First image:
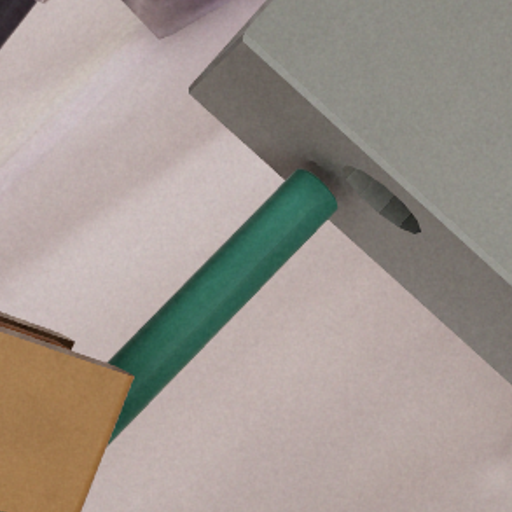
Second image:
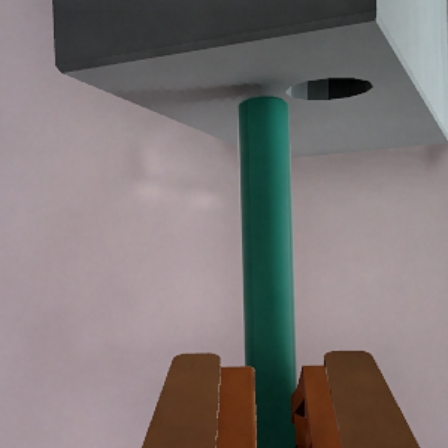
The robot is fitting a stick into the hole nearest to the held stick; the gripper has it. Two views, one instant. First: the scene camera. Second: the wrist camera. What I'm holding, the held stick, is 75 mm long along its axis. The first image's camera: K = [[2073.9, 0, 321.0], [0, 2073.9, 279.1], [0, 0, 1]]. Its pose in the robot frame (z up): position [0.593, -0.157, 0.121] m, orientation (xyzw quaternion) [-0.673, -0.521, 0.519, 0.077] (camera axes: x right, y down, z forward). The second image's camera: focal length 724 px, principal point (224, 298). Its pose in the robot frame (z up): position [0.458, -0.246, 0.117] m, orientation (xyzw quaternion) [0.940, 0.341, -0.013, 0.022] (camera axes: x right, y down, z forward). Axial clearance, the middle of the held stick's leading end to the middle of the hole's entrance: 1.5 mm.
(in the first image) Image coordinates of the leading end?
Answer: (319, 186)
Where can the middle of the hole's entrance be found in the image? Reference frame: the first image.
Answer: (381, 199)
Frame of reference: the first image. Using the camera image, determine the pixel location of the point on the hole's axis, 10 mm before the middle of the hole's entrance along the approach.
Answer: (305, 288)
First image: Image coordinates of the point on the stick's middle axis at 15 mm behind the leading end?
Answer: (199, 309)
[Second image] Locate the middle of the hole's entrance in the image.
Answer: (329, 89)
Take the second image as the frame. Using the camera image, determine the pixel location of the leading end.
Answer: (262, 102)
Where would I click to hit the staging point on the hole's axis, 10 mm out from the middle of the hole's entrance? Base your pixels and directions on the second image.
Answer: (332, 190)
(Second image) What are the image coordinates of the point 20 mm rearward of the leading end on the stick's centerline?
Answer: (268, 308)
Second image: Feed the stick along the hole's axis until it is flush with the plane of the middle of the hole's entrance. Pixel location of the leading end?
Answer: (262, 87)
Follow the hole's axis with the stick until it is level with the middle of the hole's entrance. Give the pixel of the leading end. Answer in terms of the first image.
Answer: (330, 174)
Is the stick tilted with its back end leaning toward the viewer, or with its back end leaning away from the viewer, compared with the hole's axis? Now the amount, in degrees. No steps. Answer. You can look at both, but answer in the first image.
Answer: Toward, 1 degree
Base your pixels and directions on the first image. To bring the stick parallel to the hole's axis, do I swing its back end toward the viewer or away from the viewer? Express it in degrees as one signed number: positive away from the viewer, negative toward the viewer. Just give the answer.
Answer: 1
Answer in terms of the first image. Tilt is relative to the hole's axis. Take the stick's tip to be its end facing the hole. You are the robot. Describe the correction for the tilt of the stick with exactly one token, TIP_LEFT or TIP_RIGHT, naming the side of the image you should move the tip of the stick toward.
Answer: TIP_LEFT
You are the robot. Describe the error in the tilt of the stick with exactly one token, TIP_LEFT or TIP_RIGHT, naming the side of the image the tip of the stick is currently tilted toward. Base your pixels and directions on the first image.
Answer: TIP_RIGHT
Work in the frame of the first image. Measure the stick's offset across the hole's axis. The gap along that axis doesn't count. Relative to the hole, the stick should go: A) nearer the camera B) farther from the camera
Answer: A
